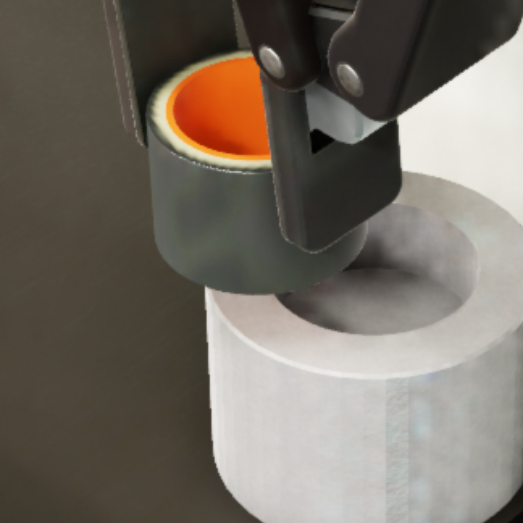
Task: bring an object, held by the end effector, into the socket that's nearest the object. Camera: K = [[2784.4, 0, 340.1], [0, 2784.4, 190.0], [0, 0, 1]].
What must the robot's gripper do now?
Shift the object 1.89 cm right and 0.49 cm away from the camera. Then slide it straight in.
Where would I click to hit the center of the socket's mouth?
[372, 266]
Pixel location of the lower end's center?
[261, 229]
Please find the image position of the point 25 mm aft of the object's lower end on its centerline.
[256, 107]
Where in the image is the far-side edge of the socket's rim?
[370, 201]
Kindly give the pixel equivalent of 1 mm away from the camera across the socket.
3.6
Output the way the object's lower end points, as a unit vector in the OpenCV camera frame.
[0.02, 0.80, 0.60]
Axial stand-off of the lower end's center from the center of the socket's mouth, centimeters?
1.23 cm
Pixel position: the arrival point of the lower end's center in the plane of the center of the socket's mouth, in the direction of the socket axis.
[263, 286]
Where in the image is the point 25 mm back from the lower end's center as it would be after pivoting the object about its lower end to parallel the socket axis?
[257, 108]
